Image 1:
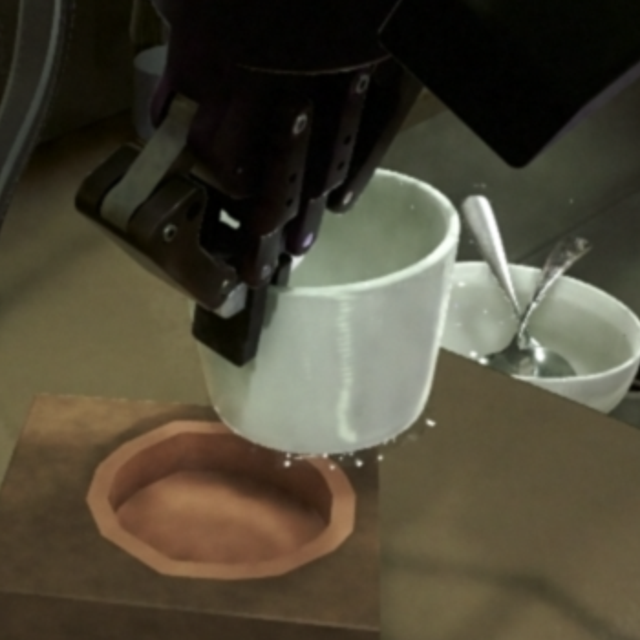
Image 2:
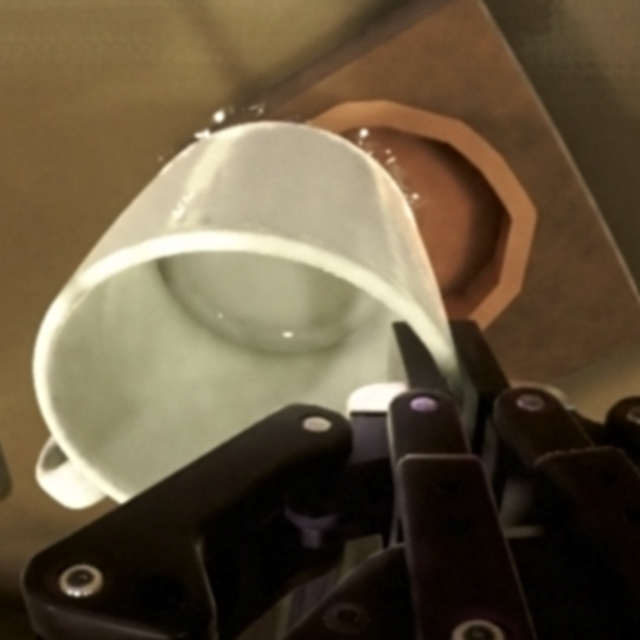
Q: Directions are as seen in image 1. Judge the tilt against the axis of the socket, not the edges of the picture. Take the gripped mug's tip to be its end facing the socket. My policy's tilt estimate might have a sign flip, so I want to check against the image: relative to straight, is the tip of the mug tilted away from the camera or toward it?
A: The tip is tilted away from the camera.

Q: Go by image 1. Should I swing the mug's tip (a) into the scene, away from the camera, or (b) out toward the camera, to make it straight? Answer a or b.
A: b

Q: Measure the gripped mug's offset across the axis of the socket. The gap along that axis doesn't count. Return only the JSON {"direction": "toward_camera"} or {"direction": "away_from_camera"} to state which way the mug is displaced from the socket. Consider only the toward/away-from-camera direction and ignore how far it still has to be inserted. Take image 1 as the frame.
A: {"direction": "away_from_camera"}

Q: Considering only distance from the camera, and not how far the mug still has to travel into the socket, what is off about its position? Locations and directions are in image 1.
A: It is too far from the camera

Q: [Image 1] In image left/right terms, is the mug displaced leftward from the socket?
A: No

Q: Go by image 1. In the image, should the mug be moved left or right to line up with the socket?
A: Left

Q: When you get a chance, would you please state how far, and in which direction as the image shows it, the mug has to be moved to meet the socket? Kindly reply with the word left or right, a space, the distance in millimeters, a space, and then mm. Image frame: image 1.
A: left 32.6 mm

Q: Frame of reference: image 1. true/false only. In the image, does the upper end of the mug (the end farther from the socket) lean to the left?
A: true

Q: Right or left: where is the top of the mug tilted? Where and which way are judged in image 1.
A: left
